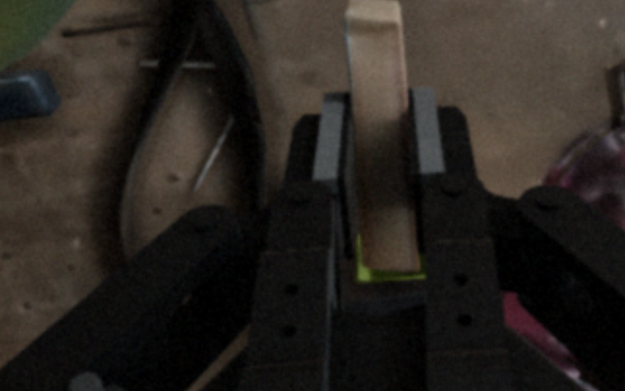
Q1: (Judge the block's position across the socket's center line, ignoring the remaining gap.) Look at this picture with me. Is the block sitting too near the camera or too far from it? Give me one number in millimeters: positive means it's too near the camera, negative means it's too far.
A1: +10.6 mm

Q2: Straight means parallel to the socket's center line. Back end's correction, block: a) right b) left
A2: b

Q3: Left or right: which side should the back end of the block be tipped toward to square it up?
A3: Left

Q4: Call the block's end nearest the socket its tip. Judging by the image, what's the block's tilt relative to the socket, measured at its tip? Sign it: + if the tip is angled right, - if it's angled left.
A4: -5.8°
